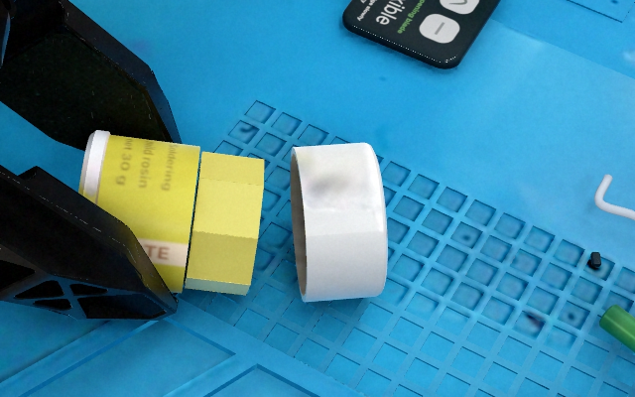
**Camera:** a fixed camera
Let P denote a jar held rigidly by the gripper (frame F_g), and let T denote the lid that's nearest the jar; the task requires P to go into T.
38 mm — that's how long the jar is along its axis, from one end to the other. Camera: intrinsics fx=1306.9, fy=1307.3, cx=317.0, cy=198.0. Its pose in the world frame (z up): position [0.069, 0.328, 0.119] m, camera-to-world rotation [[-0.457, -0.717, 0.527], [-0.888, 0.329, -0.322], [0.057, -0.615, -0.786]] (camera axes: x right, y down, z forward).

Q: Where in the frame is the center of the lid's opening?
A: (298, 224)
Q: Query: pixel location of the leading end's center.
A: (255, 227)
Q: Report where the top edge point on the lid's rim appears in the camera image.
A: (292, 152)
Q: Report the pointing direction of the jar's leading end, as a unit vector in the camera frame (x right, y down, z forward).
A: [0.99, 0.13, 0.10]
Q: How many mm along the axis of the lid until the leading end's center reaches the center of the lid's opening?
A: 10 mm
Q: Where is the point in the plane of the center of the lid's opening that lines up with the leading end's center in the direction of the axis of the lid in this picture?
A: (298, 224)
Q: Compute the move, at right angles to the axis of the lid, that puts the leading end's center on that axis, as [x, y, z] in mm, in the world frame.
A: [-0.1, 0.0, 0.0]
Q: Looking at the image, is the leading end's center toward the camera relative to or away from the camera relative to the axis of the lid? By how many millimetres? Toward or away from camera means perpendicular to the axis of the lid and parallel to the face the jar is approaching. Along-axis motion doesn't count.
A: Hard to tell from this view: somewhere between 4 mm toward and 8 mm away. I'd look again from closer, or from another side.
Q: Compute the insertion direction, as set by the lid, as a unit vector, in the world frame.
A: [-0.35, -0.94, 0.02]
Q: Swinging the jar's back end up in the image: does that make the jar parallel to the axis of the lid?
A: no
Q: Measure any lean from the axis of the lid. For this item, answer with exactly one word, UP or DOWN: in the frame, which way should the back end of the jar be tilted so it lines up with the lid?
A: DOWN
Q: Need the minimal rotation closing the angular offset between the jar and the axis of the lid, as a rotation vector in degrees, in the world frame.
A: [-7, 3, 9]
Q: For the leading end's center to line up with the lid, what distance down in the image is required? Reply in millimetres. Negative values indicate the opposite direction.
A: 0
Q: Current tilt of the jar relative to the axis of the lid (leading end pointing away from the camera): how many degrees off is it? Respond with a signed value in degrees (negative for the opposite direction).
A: 1
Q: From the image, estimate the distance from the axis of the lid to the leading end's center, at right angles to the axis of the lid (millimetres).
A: 0 mm
